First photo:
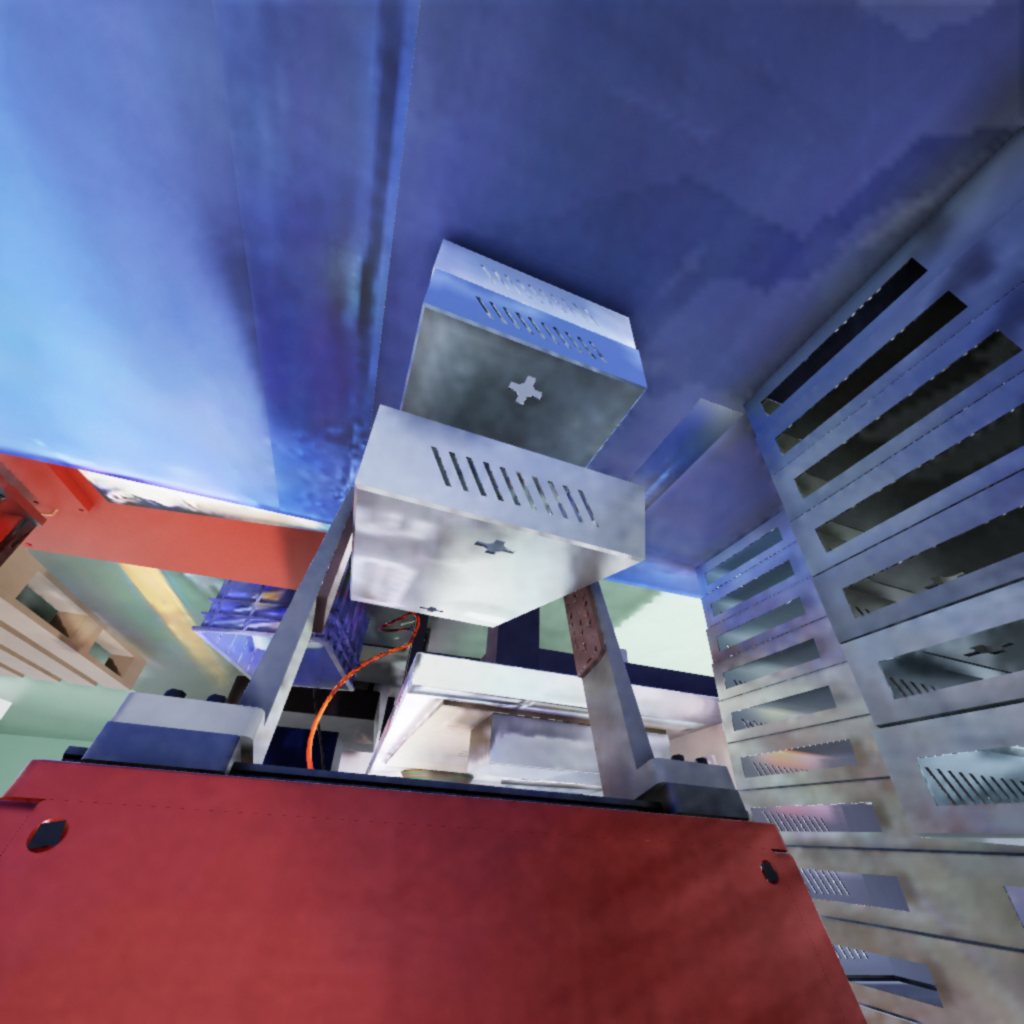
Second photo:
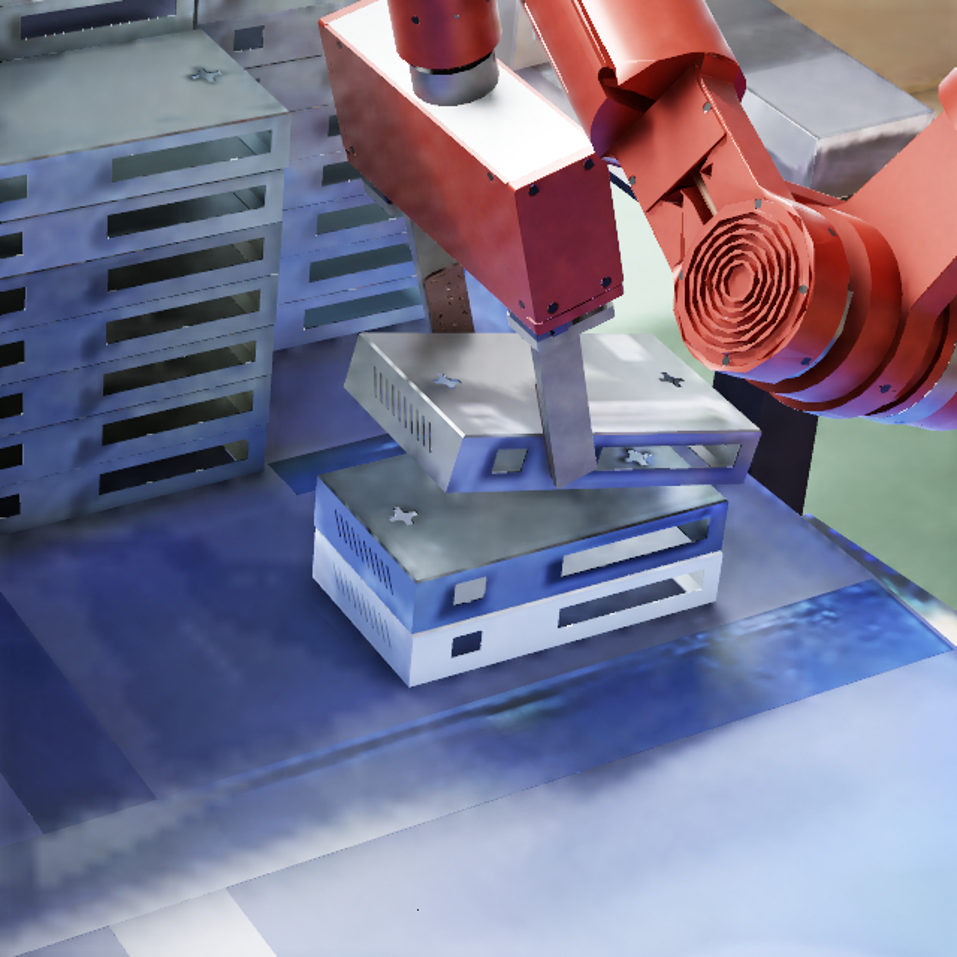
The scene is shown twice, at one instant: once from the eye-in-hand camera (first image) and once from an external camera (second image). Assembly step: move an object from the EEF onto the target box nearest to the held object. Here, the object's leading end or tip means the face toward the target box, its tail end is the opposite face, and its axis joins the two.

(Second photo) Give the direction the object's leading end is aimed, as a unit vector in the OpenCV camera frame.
[-0.27, 0.86, 0.43]
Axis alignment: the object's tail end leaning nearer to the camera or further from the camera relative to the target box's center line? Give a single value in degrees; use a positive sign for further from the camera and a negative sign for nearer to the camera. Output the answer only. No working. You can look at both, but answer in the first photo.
13
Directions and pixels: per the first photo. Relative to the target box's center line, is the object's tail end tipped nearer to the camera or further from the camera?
further
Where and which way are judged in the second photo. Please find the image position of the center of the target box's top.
(523, 486)
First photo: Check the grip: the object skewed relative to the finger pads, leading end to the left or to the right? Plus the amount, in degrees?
0 degrees
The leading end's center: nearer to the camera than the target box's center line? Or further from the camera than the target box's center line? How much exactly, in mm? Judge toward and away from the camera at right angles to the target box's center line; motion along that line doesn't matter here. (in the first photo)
6 mm further
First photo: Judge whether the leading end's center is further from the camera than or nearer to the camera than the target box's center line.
further
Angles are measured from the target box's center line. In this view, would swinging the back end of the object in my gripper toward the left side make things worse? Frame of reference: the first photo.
Yes
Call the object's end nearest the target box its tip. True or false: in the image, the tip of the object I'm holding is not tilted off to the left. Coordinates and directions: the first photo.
True
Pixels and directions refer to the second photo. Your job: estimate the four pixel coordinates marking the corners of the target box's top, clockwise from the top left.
(316, 473), (622, 399), (730, 499), (415, 582)
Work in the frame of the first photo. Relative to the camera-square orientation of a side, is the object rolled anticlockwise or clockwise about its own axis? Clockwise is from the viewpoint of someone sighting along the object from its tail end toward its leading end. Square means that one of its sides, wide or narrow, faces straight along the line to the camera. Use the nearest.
clockwise
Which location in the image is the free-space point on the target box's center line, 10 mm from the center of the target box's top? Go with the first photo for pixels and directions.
(476, 496)
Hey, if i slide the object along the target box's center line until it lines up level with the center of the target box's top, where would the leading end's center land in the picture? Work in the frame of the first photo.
(469, 488)
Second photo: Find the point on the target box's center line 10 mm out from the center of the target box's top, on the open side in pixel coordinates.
(525, 468)
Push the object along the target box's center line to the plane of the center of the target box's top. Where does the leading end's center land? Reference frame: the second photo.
(539, 486)
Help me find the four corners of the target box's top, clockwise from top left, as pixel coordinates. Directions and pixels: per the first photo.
(421, 302), (649, 388), (507, 572), (369, 541)
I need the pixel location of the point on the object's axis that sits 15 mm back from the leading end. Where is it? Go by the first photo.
(458, 560)
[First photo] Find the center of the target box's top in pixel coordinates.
(478, 482)
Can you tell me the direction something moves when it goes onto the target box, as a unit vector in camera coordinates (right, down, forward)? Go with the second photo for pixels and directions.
[-0.08, 0.83, 0.55]
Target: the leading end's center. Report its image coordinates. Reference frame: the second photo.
(545, 435)
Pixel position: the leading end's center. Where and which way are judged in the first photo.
(463, 531)
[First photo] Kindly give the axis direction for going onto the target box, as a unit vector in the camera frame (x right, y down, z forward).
[0.05, -0.79, 0.61]
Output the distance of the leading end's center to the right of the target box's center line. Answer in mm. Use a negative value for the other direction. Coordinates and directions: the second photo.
7
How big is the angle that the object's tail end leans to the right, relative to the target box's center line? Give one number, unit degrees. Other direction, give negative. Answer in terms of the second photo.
11
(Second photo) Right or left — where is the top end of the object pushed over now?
It is pushed over to the right.
